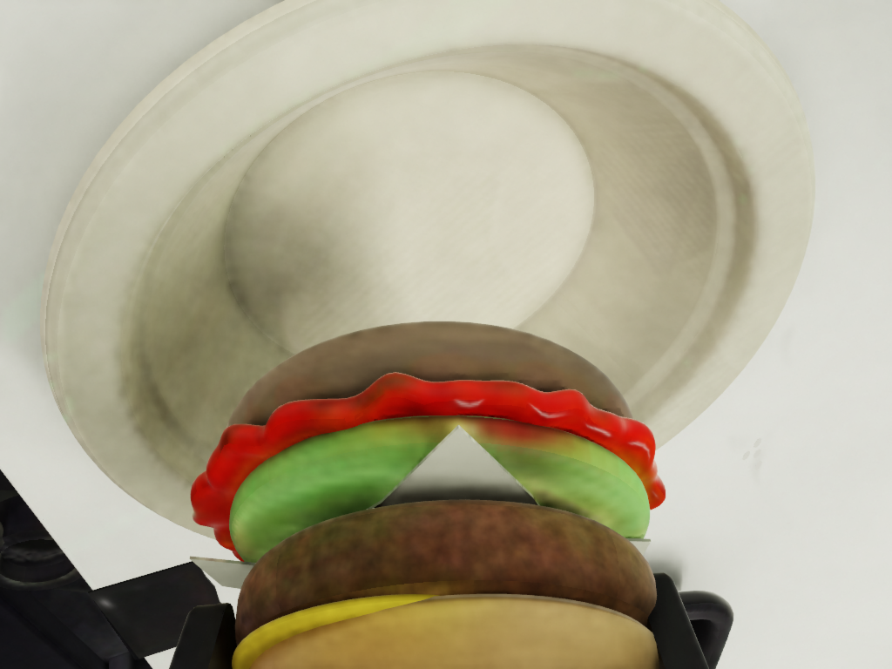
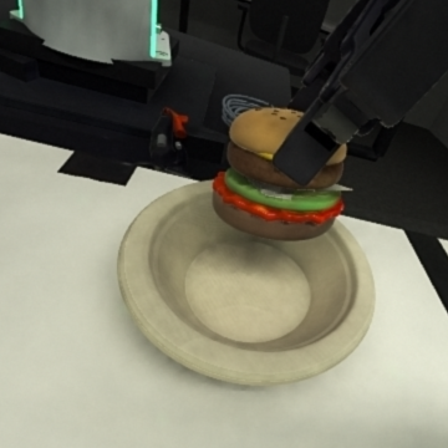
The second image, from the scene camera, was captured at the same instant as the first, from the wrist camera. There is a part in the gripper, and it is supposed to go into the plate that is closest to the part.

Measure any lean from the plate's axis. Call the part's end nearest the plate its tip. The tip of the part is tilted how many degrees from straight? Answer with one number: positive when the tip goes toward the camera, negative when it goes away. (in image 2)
+12°

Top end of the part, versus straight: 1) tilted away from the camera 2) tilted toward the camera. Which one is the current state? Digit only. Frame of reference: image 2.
1

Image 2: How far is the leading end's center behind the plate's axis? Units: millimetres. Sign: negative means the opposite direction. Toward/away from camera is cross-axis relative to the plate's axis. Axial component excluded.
14

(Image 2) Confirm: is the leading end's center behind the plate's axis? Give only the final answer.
yes

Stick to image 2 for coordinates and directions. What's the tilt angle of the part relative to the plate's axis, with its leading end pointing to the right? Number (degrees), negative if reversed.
9

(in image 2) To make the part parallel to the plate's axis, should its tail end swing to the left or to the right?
right
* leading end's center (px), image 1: (429, 430)
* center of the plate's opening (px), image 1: (467, 339)
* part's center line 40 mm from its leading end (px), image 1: (436, 644)
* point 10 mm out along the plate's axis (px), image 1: (481, 373)
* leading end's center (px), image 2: (274, 215)
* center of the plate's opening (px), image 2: (263, 253)
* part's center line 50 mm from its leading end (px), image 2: (286, 135)
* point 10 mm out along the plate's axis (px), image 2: (267, 242)
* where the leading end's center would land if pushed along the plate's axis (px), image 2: (265, 239)
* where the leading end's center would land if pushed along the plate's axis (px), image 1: (404, 351)
